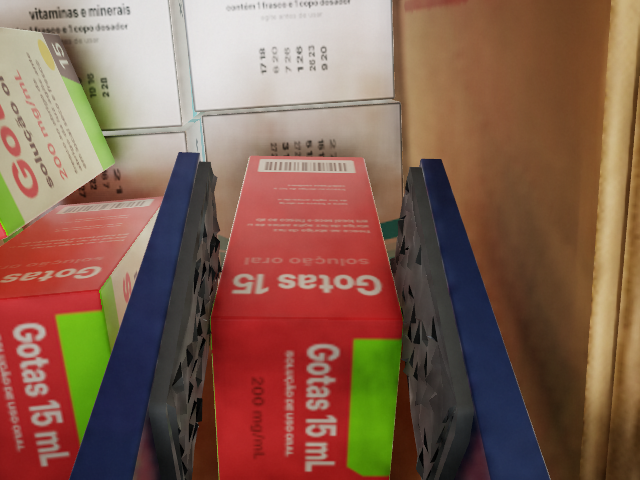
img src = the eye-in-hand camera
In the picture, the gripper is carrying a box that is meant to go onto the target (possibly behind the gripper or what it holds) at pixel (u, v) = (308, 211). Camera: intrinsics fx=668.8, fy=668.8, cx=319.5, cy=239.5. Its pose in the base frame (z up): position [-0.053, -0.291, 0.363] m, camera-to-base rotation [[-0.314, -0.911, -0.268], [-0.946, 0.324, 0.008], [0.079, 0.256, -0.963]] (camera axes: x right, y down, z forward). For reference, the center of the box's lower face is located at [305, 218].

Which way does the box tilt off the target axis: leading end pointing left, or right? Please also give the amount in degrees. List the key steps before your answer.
Leading end at [305, 218]
50 mm back along its center line: [305, 304]
If it were straight, that would be at [318, 267]
The difference has a component of 12.9 px left
At about 4.34 px/mm, that's 12.9 / 4.34 = 3.0 mm
Its rear end leans asin(3.0 / 50) = 3° that way, so its leading end points right
Answer: 3 deg right
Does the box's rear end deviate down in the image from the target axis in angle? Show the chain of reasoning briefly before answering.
Leading end at [305, 218]
50 mm back along its center line: [305, 304]
If it were straight, that would be at [318, 267]
The difference has a component of 37.7 px down in the image
At about 4.12 px/mm, that's 37.7 / 4.12 = 9.2 mm
Its rear end leans asin(9.2 / 50) = 11° that way, so its leading end points up in the image
Answer: Yes
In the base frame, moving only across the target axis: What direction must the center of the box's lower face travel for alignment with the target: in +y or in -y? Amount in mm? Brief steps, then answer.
Move right ≈ 1.5 mm, along [-0.32, -0.95, 0.00]
Move down in the image ≈ 0.4 mm, along [-0.95, 0.32, 0.00]
y: 1.5 × -0.95 + 0.4 × 0.32 = -1.3 mm
Answer: 1.3 mm -y
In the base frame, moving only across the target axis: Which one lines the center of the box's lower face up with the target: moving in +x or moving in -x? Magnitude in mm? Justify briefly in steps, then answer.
Move right ≈ 1.5 mm, along [-0.32, -0.95, 0.00]
Move down in the image ≈ 0.4 mm, along [-0.95, 0.32, 0.00]
x: 1.5 × -0.32 + 0.4 × -0.95 = -0.9 mm
Answer: 0.9 mm -x
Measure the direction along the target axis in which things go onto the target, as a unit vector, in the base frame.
[0.00, 0.00, -1.00]
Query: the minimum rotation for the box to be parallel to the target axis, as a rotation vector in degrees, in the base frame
[7, 9, 0]
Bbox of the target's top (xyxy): [199, 100, 407, 315]
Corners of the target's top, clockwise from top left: [199, 114], [401, 100], [407, 299], [220, 315]
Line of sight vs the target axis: 13 deg
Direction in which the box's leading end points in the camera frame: [-0.02, -0.43, 0.90]
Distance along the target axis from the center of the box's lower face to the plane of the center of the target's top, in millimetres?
Hard to tell when looking along the axis: probably 8 to 30 mm. A side view would settle it.
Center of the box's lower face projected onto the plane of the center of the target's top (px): [303, 210]
